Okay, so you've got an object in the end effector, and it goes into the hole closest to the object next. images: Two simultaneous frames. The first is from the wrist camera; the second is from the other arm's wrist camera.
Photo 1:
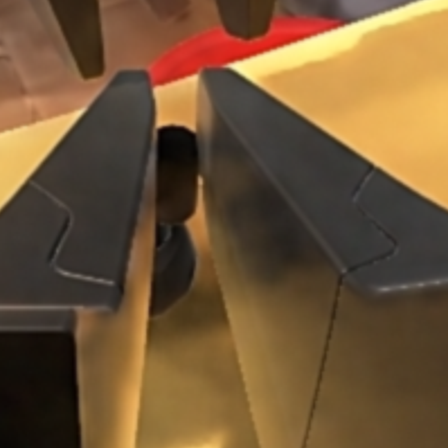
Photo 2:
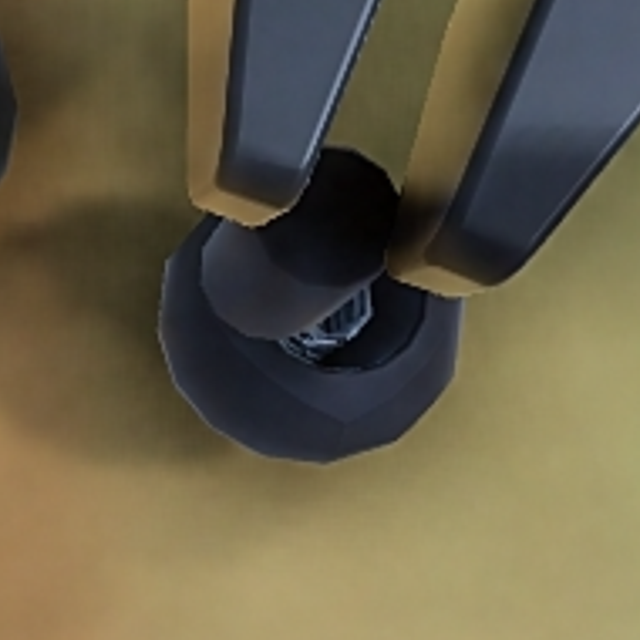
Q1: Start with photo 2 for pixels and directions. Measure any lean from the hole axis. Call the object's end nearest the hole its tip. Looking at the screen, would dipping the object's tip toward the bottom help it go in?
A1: No
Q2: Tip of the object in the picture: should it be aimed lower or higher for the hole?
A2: higher
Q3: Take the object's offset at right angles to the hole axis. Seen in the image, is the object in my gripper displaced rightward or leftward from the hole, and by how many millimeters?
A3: Leftward, 4.8 mm
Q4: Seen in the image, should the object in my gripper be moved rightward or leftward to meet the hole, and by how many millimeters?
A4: Rightward, 4.8 mm
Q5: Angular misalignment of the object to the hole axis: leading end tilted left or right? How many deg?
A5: left, 0.7°
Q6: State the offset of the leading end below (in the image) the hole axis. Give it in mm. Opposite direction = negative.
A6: -0.3
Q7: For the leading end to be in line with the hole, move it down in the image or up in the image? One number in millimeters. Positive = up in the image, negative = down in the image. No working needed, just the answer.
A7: -0.3
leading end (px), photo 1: (169, 206)
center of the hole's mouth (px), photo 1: (137, 227)
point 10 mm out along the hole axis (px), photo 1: (137, 177)
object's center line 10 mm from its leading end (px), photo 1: (172, 156)
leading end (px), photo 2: (266, 275)
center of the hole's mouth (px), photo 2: (341, 290)
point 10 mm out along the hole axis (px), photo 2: (393, 250)
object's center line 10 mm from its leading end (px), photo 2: (315, 227)
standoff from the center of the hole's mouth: 2.6 mm
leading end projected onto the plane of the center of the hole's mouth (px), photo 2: (255, 285)
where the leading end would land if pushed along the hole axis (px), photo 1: (169, 219)
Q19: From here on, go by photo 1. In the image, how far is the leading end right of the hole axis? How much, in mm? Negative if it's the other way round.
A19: 4.5
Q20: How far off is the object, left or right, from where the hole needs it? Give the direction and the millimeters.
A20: 4.5 mm right
